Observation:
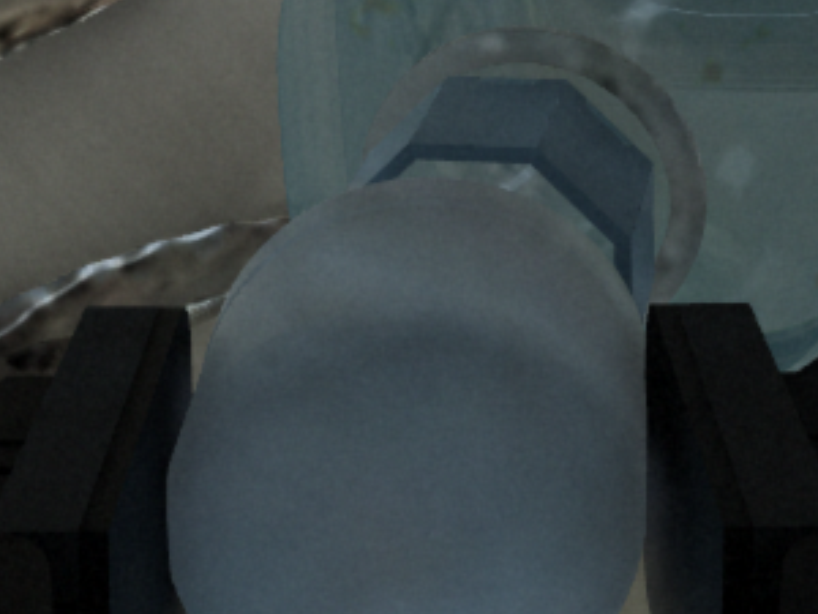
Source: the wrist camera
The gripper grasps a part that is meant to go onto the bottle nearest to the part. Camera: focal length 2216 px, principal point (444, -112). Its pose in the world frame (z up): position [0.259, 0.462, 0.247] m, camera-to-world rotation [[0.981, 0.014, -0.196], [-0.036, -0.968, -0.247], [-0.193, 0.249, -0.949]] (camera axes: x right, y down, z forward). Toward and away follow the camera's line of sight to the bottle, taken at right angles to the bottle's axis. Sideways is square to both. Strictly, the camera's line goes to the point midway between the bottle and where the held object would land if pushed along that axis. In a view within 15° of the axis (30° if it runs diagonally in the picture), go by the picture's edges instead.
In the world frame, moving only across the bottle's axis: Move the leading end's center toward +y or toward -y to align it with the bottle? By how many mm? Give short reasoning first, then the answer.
Move to the right ≈ 1.0 mm, along [0.92, -0.39, 0.00]
Move further from the camera ≈ 3.1 mm, along [-0.39, -0.92, 0.00]
y: 1.0 × -0.39 + 3.1 × -0.92 = -3.2 mm
Answer: 3.2 mm -y
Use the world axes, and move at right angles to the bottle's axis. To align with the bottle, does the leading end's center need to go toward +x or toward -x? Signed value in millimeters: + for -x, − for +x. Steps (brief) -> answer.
Move to the right ≈ 1.0 mm, along [0.92, -0.39, 0.00]
Move further from the camera ≈ 3.1 mm, along [-0.39, -0.92, 0.00]
x: 1.0 × 0.92 + 3.1 × -0.39 = -0.3 mm
Answer: 0.3
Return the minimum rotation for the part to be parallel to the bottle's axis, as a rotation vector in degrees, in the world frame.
[-3, -12, 0]
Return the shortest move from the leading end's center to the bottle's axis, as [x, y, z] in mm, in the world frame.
[-0.3, -3.3, 0.0]
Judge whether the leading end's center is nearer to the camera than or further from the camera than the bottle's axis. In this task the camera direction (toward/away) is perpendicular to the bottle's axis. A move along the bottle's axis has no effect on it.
nearer
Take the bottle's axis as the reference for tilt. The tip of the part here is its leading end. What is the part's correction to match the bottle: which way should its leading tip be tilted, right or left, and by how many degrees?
Right, 12 degrees
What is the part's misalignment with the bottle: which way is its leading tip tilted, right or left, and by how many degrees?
Left, 12 degrees
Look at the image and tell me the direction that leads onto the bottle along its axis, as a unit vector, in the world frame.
[0.00, 0.00, -1.00]
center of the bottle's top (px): (478, 291)
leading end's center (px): (428, 376)
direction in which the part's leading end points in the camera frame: [-0.01, -0.30, 0.96]
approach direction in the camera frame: [0.19, -0.25, 0.95]
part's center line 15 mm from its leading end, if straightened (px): (383, 479)
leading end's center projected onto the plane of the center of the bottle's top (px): (481, 254)
